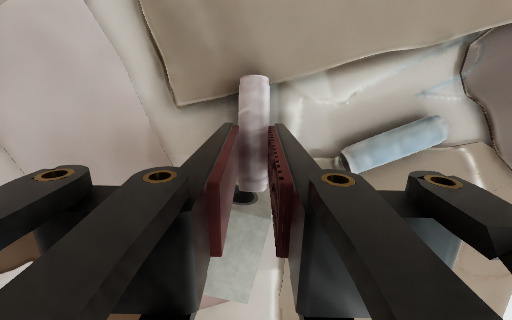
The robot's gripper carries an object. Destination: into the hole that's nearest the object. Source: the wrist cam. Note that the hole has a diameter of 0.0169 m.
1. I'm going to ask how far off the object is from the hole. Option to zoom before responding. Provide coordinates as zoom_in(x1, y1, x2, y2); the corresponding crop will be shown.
zoom_in(160, 80, 330, 250)
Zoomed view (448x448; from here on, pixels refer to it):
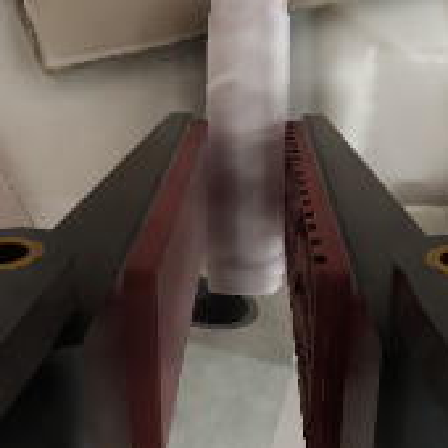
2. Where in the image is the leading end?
(244, 289)
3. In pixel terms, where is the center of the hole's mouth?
(205, 300)
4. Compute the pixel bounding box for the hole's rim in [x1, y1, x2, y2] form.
[161, 279, 248, 324]
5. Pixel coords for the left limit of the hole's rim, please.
(162, 290)
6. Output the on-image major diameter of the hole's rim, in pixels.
89 px
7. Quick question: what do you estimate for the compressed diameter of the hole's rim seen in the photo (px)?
42 px
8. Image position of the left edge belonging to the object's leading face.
(207, 288)
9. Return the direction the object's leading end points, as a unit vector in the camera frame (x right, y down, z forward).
[-0.02, 1.00, 0.04]
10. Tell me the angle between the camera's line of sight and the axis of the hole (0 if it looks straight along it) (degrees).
61.9 degrees
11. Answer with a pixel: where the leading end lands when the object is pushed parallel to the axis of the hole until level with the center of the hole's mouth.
(240, 306)
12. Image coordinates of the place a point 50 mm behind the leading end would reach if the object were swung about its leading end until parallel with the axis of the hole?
(308, 21)
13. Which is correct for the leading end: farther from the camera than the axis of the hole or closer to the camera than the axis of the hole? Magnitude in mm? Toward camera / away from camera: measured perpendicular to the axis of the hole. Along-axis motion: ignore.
Farther, 0.5 mm
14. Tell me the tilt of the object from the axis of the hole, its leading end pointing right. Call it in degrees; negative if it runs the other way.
12.0
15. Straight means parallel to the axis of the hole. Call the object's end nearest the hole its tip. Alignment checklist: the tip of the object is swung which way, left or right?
right
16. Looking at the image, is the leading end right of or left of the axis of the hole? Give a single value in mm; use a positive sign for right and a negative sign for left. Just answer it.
6.6
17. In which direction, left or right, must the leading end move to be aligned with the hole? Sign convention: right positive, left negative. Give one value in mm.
-6.6
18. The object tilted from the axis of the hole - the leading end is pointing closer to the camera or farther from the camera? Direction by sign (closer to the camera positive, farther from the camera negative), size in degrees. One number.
17.3
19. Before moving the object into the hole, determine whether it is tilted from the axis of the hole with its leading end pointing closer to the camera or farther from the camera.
Closer
